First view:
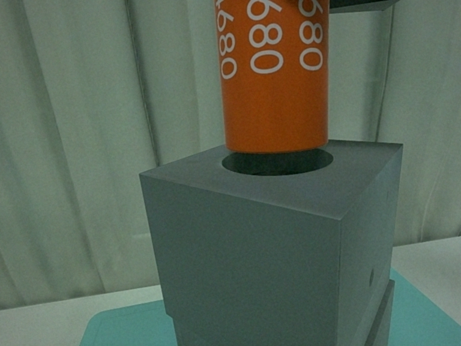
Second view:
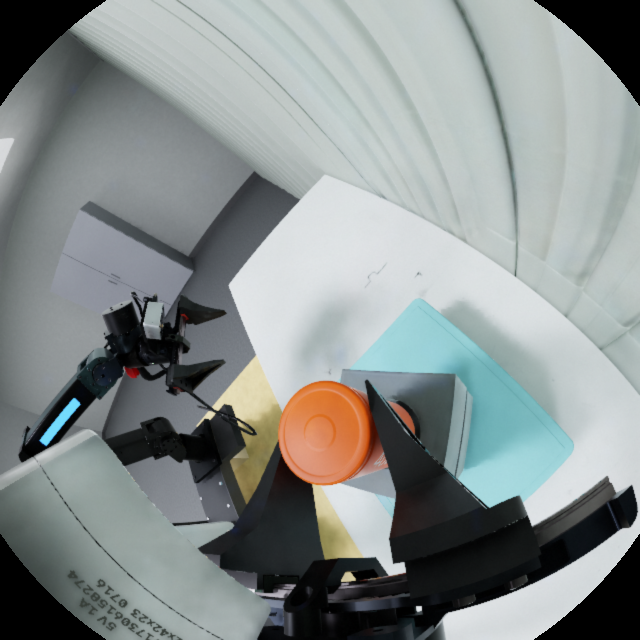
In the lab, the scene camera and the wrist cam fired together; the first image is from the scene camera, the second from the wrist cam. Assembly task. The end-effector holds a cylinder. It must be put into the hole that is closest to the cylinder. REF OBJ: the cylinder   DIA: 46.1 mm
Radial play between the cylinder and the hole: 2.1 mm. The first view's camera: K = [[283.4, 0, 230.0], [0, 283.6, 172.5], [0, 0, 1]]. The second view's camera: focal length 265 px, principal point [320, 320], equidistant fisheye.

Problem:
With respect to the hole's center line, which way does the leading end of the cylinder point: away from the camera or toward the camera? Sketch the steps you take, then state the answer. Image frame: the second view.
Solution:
If it were straight, the cylinder would be seen about 23° from end-on
It's seen about 19° from end-on
Its tail end leans 23 - 19 = 4° toward the camera, so its leading end points away from the camera
=> Away
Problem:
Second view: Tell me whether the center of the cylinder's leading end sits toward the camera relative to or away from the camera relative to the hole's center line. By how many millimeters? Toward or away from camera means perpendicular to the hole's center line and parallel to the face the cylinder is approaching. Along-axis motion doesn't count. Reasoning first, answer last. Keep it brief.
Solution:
The second view: leading end at [382, 434], hole at [385, 434]
The first view: leading end at [275, 144], hole at [275, 158]
Let g be the gap along the axis, d the offset away from the second view's camera, and s the offset downward in the second view
s ≈ 0.0 mm
In the second view it looks 2.2 mm out along the axis: 0.38 g + 0.93 d = 2.2
In the first view it looks 6.3 mm out along the axis: 0.96 g - 0.25 d - 0.08 s = 6.3
Solving: g = 6.5 mm, d = -0.3 mm
=> 0.3 mm toward
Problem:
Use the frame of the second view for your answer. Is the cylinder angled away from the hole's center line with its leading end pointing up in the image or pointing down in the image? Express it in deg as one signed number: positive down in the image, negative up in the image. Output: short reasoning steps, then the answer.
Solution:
Leading end at [382, 434]
50 mm back along its center line: [350, 434]
If it were straight, that would be at [344, 436]
The difference has a component of 1.9 px up in the image
At about 1.88 px/mm, that's 1.9 / 1.88 = 1.0 mm
Its tail end leans asin(1.0 / 50) = 1° that way, so its leading end points down in the image
=> 1
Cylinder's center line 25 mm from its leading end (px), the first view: [273, 88]
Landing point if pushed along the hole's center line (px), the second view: [385, 434]
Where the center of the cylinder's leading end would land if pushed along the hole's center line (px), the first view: [276, 157]
